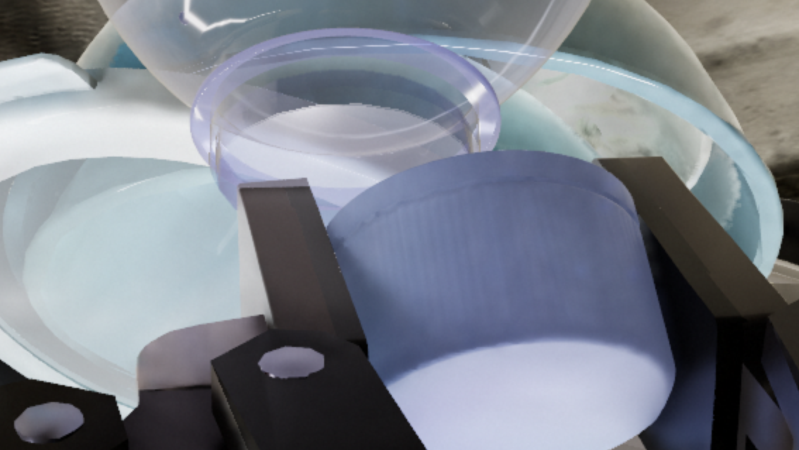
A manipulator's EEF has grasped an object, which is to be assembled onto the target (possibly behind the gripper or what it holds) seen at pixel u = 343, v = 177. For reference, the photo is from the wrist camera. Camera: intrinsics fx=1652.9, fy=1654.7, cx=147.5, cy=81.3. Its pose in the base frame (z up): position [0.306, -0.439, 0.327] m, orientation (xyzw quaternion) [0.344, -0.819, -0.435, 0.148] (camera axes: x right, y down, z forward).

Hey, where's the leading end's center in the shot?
(474, 237)

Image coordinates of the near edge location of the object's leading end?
(476, 150)

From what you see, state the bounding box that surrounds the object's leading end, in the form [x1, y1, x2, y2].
[317, 148, 634, 314]

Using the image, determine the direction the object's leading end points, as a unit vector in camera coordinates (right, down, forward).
[-0.06, -0.80, 0.60]

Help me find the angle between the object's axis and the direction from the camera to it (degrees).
60°

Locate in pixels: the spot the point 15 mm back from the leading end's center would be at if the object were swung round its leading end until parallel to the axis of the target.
(483, 382)

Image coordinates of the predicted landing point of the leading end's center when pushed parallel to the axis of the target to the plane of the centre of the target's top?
(471, 186)

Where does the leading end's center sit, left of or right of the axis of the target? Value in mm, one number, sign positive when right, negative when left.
+12.3

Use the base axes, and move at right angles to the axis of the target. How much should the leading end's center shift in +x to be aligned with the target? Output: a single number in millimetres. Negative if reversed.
+9.4

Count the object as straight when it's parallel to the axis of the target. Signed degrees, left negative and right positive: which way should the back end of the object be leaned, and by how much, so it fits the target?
-7°

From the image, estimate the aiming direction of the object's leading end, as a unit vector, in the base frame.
[0.07, 0.10, -0.99]

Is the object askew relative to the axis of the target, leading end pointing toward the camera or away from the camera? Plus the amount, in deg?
0°

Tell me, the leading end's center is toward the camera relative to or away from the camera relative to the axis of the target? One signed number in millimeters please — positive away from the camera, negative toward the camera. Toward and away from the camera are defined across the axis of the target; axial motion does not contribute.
+2.4

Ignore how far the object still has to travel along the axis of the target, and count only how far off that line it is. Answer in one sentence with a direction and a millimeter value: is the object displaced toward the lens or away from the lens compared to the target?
It is displaced 2.4 mm away from the lens.

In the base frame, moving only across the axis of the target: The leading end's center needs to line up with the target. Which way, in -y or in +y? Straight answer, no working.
+y

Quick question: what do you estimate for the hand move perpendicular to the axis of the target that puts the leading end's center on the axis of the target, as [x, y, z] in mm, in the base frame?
[9.4, 8.2, 0.0]

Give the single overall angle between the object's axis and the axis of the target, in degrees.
7°
